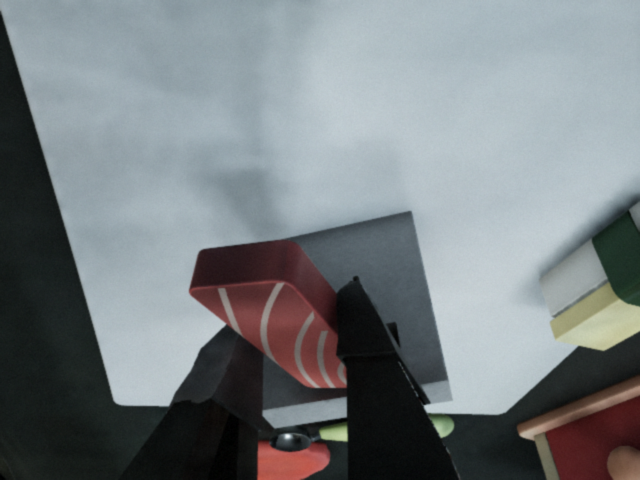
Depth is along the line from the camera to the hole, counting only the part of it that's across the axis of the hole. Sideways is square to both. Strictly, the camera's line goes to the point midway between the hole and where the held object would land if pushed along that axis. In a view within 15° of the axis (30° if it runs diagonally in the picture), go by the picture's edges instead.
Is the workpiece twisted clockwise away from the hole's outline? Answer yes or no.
Yes

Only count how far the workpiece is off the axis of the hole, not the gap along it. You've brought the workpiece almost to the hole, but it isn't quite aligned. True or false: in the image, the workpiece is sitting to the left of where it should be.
True

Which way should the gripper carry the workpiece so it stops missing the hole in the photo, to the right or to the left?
It should carry it to the right.

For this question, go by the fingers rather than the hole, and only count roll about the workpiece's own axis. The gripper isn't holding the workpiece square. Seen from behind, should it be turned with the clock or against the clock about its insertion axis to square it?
It should be turned against the clock.

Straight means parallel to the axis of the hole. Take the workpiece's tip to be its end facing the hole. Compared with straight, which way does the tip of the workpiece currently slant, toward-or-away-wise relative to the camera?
Away from the camera

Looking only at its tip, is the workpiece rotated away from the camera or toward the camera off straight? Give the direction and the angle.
Away from the camera, 3°

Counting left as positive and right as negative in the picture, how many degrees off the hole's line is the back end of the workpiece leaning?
7°

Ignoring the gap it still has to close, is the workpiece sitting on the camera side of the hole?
Yes

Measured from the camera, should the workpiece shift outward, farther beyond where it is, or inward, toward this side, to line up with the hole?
Outward
